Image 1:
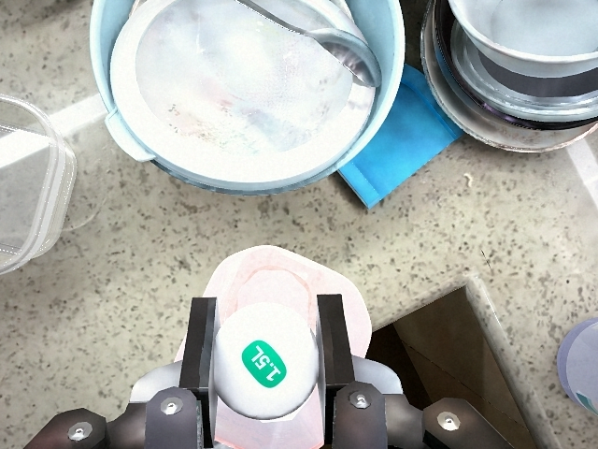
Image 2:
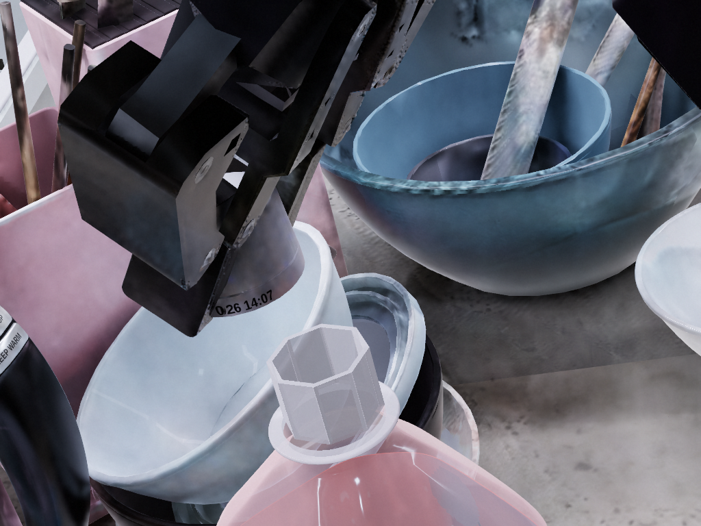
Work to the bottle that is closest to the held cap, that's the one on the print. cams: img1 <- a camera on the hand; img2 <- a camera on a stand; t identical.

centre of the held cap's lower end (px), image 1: (266, 354)
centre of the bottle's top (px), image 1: (274, 385)
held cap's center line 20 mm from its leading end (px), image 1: (264, 364)
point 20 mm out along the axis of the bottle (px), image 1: (274, 400)
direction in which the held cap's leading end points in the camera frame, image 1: [-0.04, 0.08, 1.00]
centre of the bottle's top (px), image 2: (317, 354)
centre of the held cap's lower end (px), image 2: (242, 279)
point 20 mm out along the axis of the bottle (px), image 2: (297, 287)
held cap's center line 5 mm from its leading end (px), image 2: (236, 262)
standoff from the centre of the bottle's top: 22 mm
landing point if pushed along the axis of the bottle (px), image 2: (264, 352)
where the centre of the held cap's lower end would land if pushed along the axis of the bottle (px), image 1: (266, 343)
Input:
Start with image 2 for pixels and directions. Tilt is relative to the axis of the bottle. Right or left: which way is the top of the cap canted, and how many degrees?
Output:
Left, 2 degrees
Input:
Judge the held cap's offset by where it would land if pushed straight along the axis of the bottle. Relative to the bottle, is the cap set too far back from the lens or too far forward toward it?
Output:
Too far back from the lens, 7 mm.
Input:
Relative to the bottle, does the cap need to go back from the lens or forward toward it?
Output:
Forward toward the lens, 7 mm.
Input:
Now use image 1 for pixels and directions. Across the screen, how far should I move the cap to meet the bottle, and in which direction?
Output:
3 mm to the right
